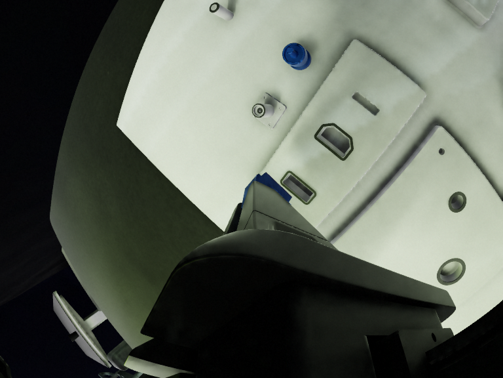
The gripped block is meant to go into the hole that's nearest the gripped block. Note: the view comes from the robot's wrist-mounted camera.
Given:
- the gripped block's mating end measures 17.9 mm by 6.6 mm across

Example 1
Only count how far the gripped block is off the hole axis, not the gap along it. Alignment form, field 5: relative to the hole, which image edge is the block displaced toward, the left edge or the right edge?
Left edge
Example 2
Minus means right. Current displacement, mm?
4.6 mm
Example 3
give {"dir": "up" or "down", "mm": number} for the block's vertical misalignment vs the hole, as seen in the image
{"dir": "up", "mm": 7.7}
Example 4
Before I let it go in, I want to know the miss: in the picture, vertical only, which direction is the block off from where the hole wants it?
Up
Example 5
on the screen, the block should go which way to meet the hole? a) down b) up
a
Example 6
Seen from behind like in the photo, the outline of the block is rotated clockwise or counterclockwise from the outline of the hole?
clockwise
